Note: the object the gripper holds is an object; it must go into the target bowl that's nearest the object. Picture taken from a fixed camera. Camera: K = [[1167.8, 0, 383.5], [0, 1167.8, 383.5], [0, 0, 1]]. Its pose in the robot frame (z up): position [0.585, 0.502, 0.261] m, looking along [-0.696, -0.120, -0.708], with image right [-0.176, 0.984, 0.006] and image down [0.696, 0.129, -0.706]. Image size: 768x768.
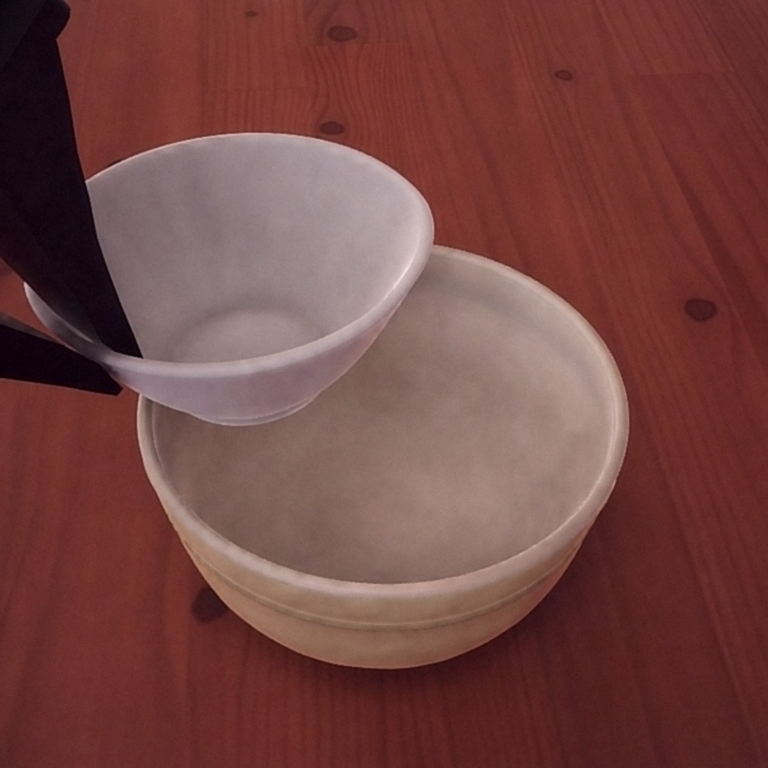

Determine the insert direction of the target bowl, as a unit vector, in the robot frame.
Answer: [0.00, 0.00, -1.00]
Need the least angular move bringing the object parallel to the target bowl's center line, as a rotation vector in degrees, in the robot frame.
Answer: [-3, 2, 0]
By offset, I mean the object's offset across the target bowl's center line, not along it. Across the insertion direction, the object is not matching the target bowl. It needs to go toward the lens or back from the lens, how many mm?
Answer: Toward the lens, 8.5 mm.
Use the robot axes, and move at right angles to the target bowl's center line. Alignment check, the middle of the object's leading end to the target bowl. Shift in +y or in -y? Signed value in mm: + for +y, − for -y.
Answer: 32.4
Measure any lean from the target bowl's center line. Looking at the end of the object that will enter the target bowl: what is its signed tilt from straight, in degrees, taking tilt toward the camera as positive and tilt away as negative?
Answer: 3°
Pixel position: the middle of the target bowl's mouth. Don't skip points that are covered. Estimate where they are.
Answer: [382, 392]
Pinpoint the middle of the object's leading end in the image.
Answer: [250, 367]
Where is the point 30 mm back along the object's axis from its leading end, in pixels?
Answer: [233, 266]
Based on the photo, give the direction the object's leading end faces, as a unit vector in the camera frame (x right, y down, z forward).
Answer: [0.05, 0.74, 0.68]
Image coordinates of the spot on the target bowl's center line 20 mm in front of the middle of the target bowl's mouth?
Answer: [383, 330]
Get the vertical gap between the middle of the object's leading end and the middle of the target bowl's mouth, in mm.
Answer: 2.1 mm
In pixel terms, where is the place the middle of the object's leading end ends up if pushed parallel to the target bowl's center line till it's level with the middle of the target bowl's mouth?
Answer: [250, 373]
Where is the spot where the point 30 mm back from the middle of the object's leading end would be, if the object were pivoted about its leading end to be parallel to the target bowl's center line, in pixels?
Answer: [239, 270]
